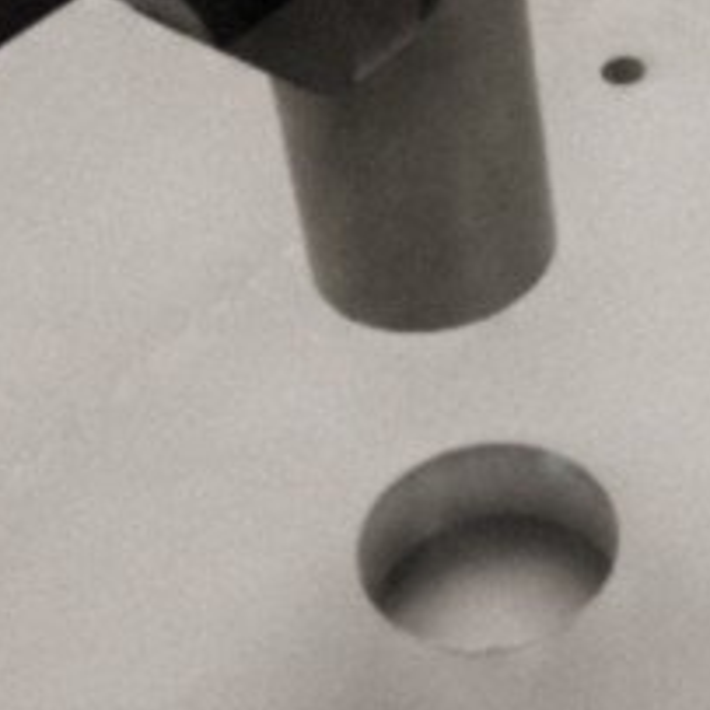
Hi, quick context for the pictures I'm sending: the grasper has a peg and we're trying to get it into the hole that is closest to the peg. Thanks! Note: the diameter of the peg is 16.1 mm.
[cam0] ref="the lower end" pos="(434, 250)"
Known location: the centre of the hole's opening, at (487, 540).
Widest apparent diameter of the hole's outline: 262 px
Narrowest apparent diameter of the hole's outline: 200 px
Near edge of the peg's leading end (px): (446, 336)
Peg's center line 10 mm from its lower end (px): (414, 130)
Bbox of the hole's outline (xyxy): [358, 443, 617, 646]
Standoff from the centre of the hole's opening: 1.84 cm
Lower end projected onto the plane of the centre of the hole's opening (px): (463, 451)
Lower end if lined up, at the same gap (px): (459, 336)
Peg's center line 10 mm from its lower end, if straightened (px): (417, 130)
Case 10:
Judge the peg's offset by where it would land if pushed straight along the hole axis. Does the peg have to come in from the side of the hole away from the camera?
Yes
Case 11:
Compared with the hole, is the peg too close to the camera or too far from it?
Too far
